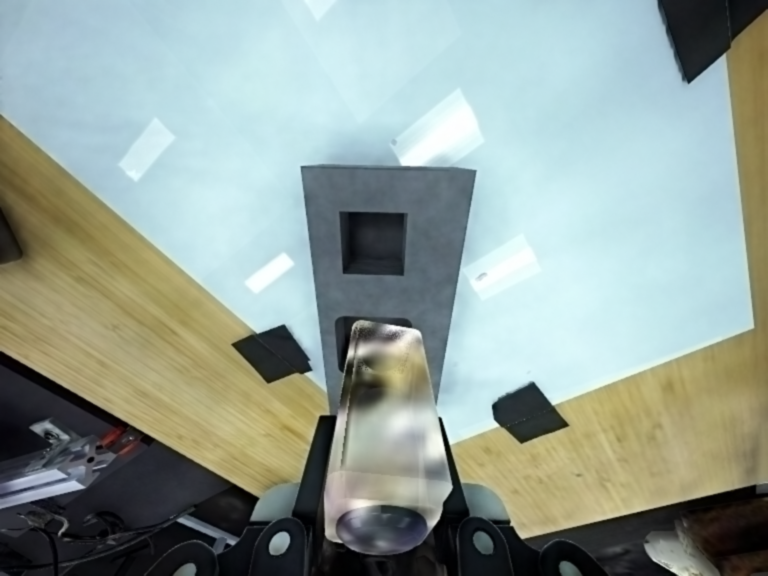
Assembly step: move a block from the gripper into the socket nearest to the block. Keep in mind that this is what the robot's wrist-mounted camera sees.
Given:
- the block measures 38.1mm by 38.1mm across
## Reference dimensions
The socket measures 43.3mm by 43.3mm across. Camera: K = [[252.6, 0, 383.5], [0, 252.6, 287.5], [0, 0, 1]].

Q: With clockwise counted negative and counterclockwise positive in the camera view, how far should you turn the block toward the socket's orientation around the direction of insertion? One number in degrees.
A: +10.8°
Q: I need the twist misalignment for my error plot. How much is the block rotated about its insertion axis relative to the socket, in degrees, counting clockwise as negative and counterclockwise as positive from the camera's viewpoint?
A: -10.8°
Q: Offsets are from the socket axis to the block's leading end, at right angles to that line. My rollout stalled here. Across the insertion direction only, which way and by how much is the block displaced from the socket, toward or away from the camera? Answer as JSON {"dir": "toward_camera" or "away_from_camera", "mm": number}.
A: {"dir": "toward_camera", "mm": 1.3}
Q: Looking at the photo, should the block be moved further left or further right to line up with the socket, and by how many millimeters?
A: Further left, 5.2 mm
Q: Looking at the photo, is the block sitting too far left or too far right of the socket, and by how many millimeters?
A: Too far right, 5.2 mm
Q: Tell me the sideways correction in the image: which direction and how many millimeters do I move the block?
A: Left, 5.2 mm
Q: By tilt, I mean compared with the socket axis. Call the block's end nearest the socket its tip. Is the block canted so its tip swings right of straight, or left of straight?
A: Left
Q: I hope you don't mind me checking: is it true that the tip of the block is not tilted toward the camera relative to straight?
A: No
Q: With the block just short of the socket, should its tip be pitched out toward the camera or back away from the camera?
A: Back away from the camera
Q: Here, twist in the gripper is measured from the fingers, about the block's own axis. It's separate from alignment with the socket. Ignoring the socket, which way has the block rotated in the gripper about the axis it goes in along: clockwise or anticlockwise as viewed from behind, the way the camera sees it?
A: clockwise
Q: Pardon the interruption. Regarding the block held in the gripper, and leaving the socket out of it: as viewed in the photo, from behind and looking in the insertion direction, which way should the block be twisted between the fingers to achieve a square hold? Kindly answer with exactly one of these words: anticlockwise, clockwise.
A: anticlockwise
